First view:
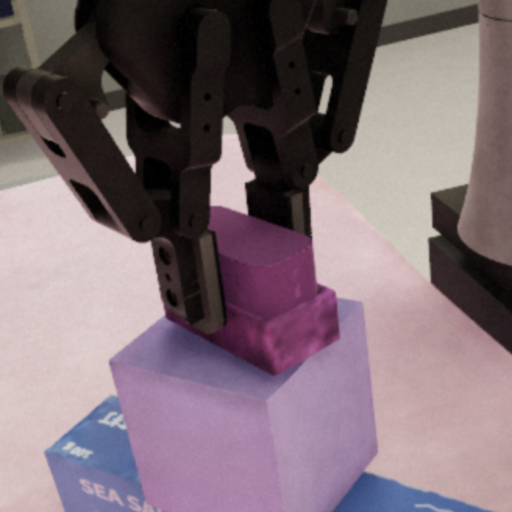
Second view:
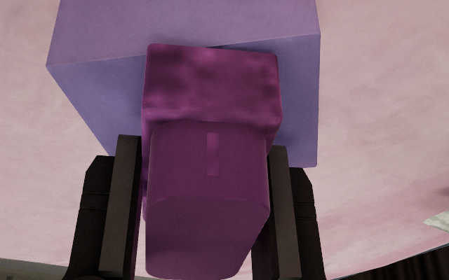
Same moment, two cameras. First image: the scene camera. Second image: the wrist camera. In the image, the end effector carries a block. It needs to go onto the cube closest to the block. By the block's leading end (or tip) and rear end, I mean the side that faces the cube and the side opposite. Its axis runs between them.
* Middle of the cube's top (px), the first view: (236,329)
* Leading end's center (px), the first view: (248,327)
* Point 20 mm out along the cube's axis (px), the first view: (228,281)
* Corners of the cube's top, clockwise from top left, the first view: (104,359), (212,275), (367,299), (267,400)
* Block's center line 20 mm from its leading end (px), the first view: (241,278)
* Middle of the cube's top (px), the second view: (201,126)
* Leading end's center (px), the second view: (201,122)
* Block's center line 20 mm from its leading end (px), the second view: (200,184)
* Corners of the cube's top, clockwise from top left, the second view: (36,65), (322,33), (317,169), (127,183)
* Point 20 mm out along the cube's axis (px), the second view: (200,186)
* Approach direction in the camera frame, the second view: [-0.01, -0.86, 0.51]
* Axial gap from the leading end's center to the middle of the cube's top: 2.8 mm
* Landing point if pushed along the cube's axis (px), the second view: (201,114)
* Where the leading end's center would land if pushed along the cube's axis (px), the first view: (249,334)
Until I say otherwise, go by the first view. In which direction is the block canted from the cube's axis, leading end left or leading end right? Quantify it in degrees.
1° left
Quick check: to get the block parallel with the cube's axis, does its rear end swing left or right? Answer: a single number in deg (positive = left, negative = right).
+1
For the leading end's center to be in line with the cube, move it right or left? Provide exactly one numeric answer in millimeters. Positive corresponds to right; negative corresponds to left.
-4.4
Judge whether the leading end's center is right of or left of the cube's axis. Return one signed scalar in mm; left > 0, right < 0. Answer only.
-4.4
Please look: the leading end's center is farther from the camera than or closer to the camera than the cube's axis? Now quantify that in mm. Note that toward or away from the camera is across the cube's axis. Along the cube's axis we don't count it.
4.8 mm closer
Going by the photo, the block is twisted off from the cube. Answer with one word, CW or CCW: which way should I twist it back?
CCW
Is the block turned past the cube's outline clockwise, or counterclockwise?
clockwise
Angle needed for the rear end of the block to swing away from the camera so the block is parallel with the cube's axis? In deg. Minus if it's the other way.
+1
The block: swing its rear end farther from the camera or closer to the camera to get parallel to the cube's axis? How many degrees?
1° farther
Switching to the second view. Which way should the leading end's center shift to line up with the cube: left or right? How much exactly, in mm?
0.2 mm right
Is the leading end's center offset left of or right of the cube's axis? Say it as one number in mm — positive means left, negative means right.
+0.2
